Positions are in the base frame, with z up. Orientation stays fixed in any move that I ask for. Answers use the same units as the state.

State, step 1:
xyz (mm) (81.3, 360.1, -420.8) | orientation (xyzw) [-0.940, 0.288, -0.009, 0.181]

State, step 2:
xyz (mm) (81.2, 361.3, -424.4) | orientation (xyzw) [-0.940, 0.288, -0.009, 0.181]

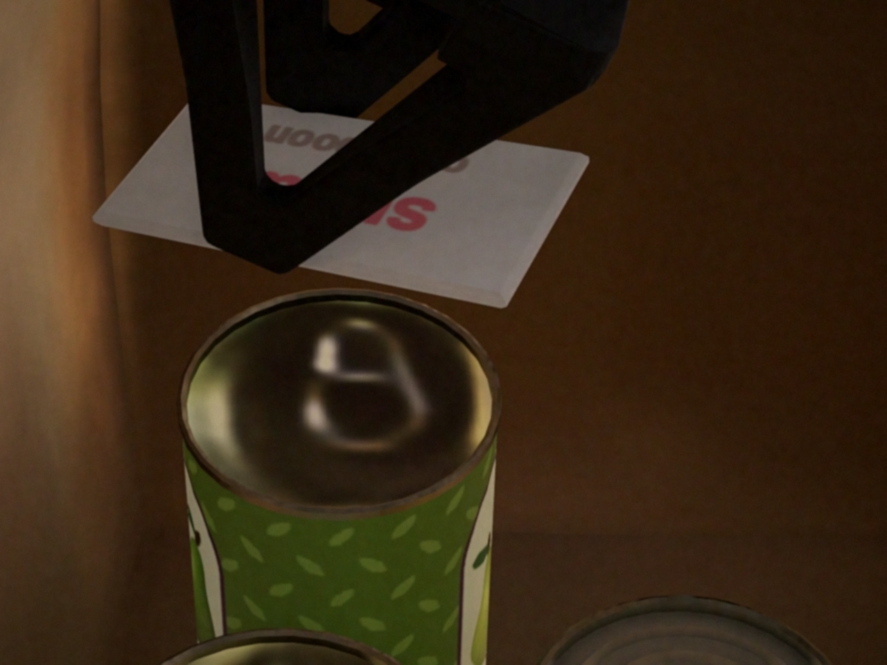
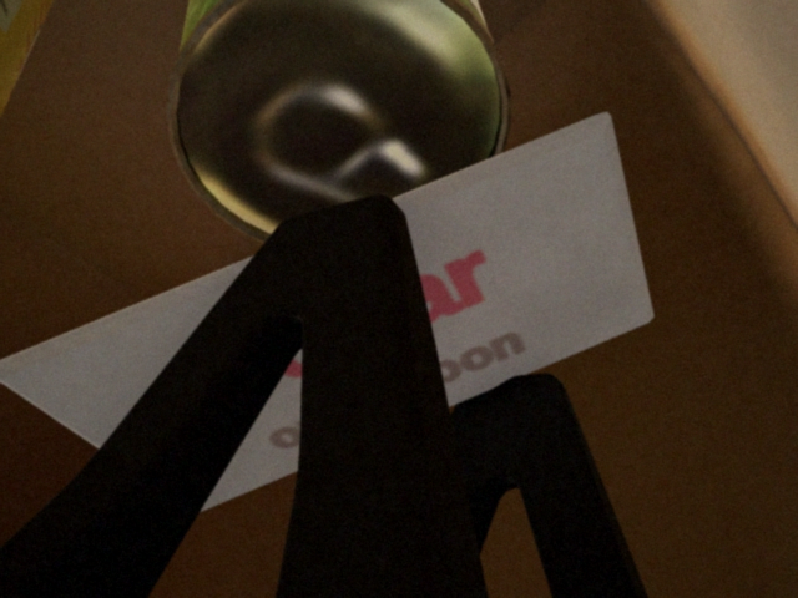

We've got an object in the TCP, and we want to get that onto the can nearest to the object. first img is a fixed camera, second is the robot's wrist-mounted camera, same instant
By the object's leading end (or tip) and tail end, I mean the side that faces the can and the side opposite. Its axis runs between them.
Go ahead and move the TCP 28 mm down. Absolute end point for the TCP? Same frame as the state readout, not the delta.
(81.2, 361.3, -452.4)
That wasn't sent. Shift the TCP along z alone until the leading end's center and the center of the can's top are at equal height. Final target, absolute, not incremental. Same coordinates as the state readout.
(81.2, 361.3, -468.2)
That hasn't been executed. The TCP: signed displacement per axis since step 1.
(-0.1, 1.2, -3.6)
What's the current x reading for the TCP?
81.2
